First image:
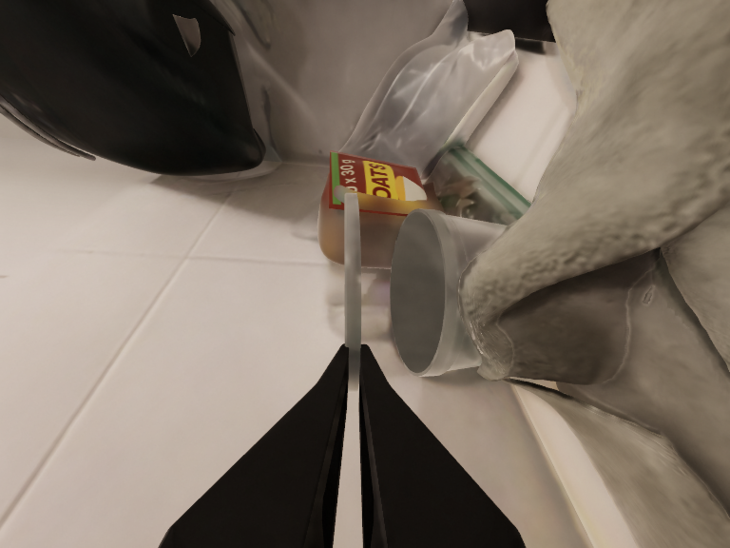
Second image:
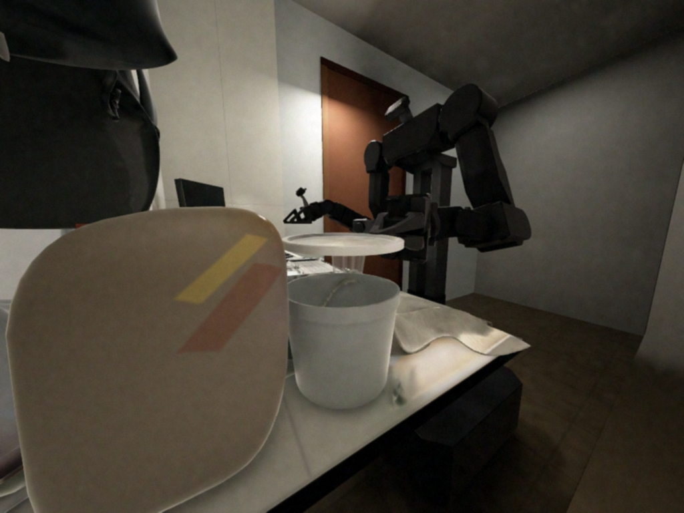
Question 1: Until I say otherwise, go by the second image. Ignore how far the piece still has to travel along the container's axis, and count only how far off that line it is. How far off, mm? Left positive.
-2.3 mm
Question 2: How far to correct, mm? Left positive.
2.3 mm
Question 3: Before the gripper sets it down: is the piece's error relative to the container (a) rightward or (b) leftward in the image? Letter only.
a
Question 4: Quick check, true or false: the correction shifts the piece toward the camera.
True
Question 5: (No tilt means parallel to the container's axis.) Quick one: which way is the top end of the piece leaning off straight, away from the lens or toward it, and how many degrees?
Toward the lens, 4°
